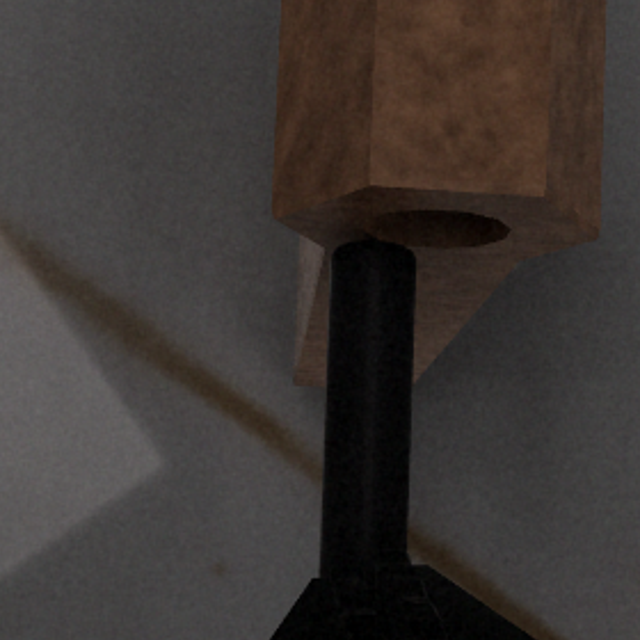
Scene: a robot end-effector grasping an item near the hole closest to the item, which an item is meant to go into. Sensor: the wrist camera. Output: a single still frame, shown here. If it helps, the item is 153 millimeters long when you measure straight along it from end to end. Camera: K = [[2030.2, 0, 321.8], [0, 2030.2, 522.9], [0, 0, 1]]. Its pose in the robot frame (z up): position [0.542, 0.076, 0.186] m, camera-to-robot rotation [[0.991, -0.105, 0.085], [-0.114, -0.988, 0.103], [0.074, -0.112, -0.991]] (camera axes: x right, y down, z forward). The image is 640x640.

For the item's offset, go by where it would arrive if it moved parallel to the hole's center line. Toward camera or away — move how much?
3.0 mm toward the camera.
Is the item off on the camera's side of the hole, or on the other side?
the other side
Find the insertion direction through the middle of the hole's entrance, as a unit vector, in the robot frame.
[0.16, 0.99, 0.00]
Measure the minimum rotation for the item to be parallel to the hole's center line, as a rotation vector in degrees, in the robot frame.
[-1, 0, 0]
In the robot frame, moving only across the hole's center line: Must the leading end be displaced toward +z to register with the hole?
yes
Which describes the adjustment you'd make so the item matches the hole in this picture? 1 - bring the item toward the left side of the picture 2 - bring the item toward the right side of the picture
2
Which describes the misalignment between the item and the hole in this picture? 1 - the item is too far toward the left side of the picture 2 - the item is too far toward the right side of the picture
1
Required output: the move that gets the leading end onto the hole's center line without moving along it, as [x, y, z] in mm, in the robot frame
[3.7, -0.6, 3.4]
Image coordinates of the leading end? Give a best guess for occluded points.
(373, 247)
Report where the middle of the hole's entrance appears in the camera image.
(436, 229)
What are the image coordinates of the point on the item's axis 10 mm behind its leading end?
(368, 396)
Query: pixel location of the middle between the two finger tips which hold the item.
(356, 600)
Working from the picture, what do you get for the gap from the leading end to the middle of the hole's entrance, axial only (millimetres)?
0.6
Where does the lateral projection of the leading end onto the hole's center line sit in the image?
(436, 238)
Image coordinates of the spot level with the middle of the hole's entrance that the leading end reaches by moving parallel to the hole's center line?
(374, 239)
